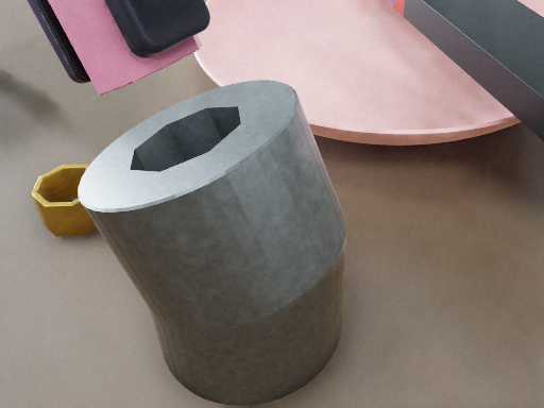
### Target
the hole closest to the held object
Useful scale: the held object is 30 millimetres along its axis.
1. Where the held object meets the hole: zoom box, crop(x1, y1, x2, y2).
crop(40, 0, 290, 250)
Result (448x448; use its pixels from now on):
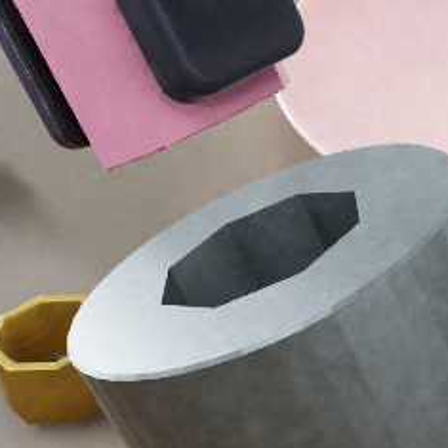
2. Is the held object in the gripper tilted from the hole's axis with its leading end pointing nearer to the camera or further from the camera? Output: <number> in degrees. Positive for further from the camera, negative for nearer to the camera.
-9.9
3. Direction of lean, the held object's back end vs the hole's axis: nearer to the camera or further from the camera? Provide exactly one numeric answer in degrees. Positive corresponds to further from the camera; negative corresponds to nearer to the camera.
9.9
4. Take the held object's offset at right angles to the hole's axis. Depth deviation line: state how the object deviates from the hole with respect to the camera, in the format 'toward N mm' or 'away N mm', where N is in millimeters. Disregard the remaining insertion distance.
away 3.2 mm
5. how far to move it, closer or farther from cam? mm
closer, 3.2 mm
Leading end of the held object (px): (200, 125)
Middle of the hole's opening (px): (260, 246)
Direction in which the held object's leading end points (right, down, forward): [0.40, 0.86, 0.32]
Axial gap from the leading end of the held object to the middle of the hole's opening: 19.3 mm
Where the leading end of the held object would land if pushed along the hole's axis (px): (258, 239)
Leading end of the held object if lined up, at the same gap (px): (201, 130)
